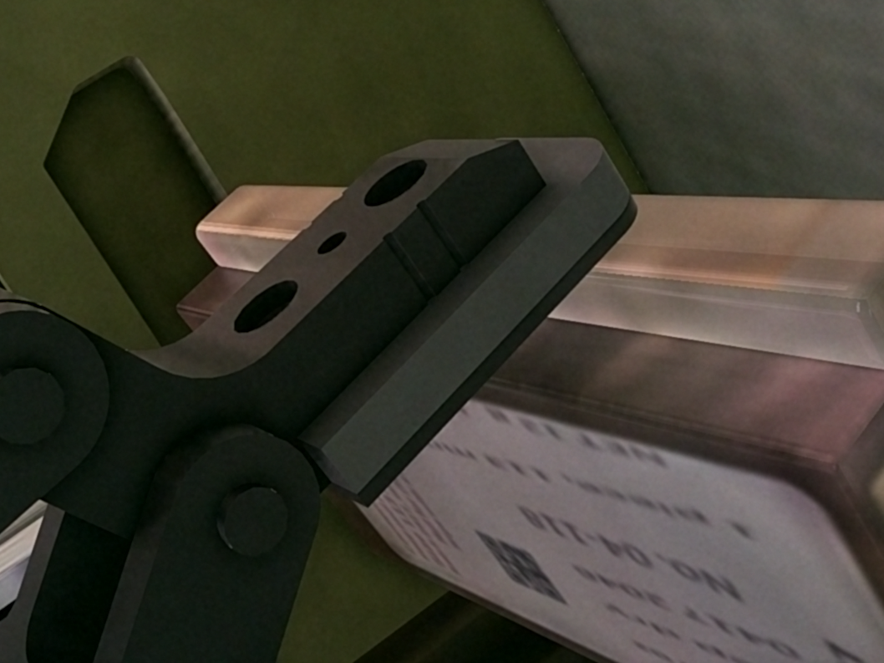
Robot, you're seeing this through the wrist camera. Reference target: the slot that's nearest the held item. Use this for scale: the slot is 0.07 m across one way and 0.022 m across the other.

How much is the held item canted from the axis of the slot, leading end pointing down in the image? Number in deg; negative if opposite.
-1
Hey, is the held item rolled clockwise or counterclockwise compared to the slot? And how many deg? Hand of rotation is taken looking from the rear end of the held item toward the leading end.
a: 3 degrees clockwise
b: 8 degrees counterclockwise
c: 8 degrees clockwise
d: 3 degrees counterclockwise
b
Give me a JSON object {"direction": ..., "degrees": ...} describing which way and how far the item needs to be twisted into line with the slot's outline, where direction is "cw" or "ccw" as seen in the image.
{"direction": "cw", "degrees": 8}
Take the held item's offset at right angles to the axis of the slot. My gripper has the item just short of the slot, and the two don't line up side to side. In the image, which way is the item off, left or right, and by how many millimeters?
Right, 18 mm
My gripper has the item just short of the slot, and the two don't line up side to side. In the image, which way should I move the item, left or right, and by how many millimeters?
Left, 18 mm
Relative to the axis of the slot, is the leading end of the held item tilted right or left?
Left
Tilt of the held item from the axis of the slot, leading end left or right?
Left
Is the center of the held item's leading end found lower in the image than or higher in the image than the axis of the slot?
Lower
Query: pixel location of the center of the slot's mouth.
[196, 274]
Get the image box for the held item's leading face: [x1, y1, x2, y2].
[176, 185, 464, 550]
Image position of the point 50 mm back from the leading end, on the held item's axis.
[524, 449]
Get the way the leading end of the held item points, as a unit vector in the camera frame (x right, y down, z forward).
[-0.51, -0.06, 0.86]
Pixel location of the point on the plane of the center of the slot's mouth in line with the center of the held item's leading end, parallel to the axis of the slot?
[309, 382]
